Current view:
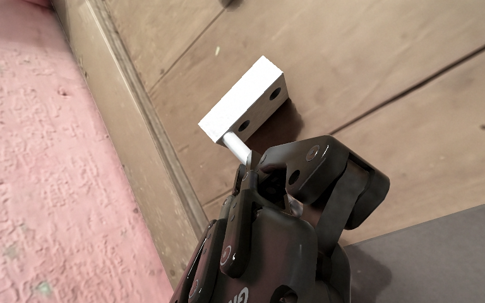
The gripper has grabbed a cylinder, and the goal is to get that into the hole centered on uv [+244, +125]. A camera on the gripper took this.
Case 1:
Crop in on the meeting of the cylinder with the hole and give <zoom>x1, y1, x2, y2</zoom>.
<zoom>190, 90, 290, 190</zoom>
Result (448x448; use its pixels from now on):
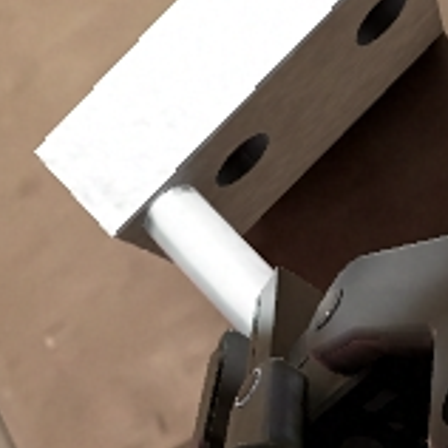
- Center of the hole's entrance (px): (242, 160)
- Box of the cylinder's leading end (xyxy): [143, 183, 193, 232]
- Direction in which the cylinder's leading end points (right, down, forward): [-0.64, -0.67, 0.38]
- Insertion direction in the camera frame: [-0.66, -0.69, 0.29]
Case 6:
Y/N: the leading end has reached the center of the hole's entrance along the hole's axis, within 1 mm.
Yes
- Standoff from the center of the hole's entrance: 0.6 mm
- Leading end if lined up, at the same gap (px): (244, 162)
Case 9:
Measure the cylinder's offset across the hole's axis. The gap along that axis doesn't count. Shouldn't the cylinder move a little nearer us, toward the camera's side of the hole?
No
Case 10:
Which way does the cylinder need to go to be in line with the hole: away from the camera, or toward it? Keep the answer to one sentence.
It needs to go away from the camera.
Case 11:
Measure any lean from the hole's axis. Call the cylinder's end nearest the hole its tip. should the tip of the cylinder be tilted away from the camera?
no
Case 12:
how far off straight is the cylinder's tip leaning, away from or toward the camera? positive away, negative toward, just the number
+5°
